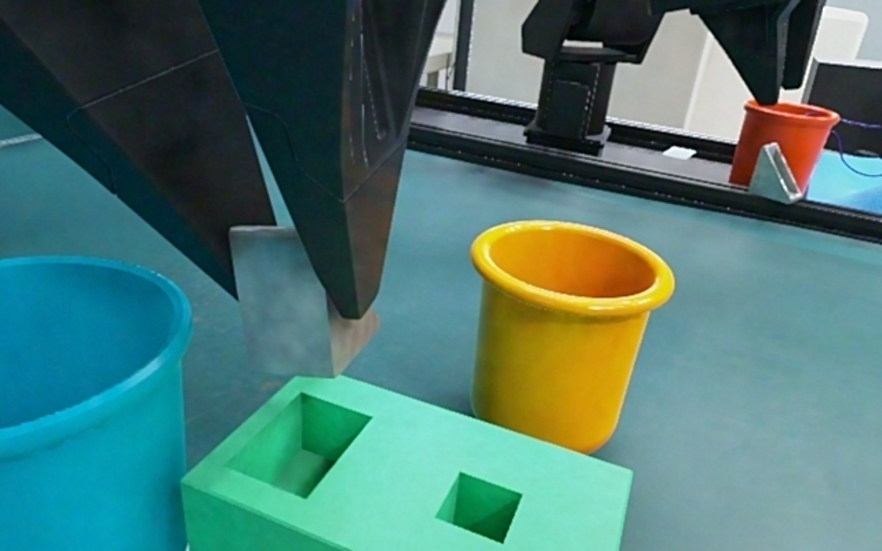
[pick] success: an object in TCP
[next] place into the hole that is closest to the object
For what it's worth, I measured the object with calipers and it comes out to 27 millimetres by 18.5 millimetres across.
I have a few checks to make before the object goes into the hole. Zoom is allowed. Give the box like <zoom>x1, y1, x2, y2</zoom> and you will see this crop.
<zoom>70, 151, 470, 551</zoom>
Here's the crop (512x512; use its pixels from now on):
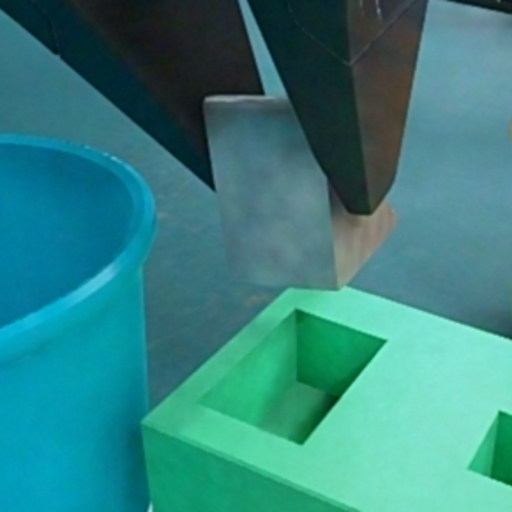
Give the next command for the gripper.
Swing the object's upper end 6° right and 10° towards the camera, pivoting on its bottom. Twist it 8° clockwise, as seen from its upper end. Move the object 3.7 mm left and 7.3 mm towards the camera. Then push it straight in.
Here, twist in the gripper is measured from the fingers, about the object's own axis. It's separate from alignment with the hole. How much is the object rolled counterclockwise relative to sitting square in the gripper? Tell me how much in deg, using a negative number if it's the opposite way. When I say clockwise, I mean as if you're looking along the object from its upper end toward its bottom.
5
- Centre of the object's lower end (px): x=319, y=253
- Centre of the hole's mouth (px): x=298, y=369
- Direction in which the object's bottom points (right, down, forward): [0.05, 0.95, 0.30]
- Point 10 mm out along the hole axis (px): x=297, y=322
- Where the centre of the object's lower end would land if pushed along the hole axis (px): x=319, y=340
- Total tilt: 11°
